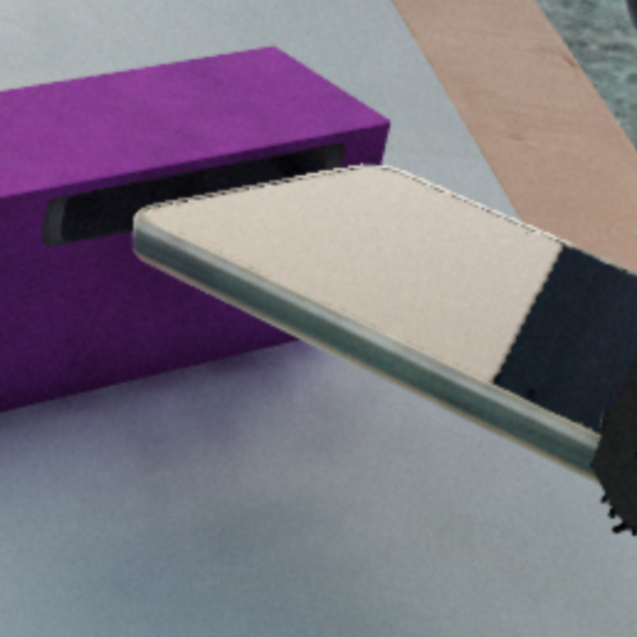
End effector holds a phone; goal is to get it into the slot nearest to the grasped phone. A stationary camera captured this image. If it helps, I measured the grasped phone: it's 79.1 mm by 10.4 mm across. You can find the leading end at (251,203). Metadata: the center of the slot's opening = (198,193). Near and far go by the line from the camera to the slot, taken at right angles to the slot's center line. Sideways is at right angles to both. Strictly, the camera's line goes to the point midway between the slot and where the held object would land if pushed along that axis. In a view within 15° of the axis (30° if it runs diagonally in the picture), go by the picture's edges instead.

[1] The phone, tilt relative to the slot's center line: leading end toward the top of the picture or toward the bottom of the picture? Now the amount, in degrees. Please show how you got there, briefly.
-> Leading end at (251,203)
50 mm back along its center line: (399,271)
If it were straight, that would be at (395,302)
The difference has a component of 28.0 px toward the top of the picture
At about 4.55 px/mm, that's 28.0 / 4.55 = 6.2 mm
Its tail end leans asin(6.2 / 50) = 7° that way, so its leading end points toward the bottom of the picture
Answer: down, 7°

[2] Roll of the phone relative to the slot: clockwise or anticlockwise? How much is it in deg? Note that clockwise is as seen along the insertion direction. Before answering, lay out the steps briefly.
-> Across its leading end, its midline runs from (249,223) to (252,183)
Matched to the slot, that would run from (249,223) to (252,183)
So it's rolled about 0°
Answer: 0°

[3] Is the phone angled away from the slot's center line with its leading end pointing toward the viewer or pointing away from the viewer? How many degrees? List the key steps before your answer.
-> Leading end at (251,203)
50 mm back along its center line: (399,271)
If it were straight, that would be at (395,302)
The difference has a component of 11.9 px toward the viewer
At about 2.73 px/mm, that's 11.9 / 2.73 = 4.4 mm
Its tail end leans asin(4.4 / 50) = 5° that way, so its leading end points away from the viewer
Answer: away, 5°
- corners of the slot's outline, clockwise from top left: (66,198), (330,147), (321,188), (58,242)
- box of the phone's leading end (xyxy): [128, 161, 366, 247]
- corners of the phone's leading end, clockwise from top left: (132,206), (366,161), (362,200), (128,247)
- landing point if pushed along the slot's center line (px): (209,174)
